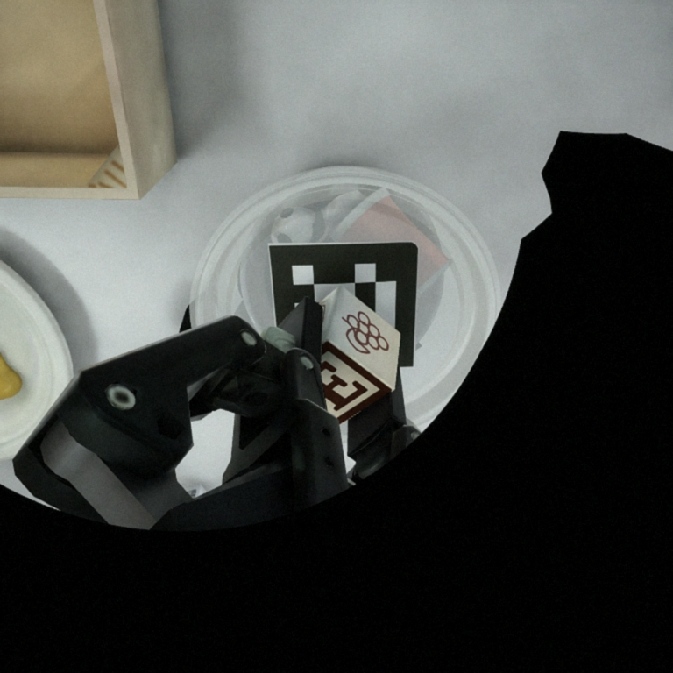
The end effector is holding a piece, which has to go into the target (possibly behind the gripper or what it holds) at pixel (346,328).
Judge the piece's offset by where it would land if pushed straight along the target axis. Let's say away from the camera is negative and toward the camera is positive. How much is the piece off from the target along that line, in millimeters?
+5 mm
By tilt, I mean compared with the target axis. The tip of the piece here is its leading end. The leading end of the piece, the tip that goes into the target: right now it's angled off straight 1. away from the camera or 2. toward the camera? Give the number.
2
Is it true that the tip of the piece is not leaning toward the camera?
No
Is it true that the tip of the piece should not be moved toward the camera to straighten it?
Yes
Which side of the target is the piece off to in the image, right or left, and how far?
Left, 1 mm
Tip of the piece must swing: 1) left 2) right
1
